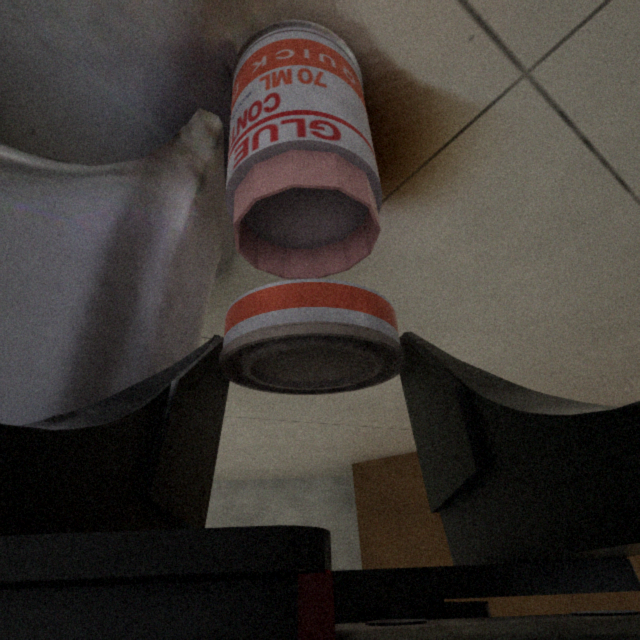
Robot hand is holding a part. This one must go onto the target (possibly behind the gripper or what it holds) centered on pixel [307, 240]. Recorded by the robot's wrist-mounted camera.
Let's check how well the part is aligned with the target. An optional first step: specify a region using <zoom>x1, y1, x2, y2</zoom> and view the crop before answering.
<zoom>160, 110, 450, 400</zoom>
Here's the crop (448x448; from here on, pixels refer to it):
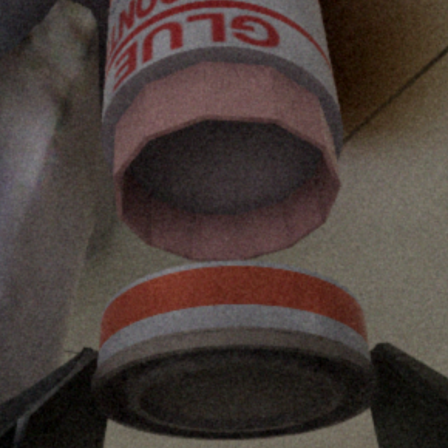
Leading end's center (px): (234, 330)
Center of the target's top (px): (227, 201)
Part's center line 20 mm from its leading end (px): (236, 403)
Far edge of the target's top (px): (231, 262)
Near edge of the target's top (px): (222, 113)
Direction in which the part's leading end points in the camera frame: [-0.04, -0.90, 0.44]
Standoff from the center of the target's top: 33.5 mm
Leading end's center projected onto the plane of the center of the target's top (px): (227, 226)
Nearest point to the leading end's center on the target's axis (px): (234, 309)
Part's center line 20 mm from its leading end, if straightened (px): (239, 402)
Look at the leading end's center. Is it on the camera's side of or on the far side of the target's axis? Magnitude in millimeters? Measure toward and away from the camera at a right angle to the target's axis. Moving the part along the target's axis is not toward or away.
Far side, 11.5 mm
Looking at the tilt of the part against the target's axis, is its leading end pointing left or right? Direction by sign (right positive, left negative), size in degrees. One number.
2
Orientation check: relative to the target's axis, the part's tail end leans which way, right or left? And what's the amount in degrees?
Left, 2°
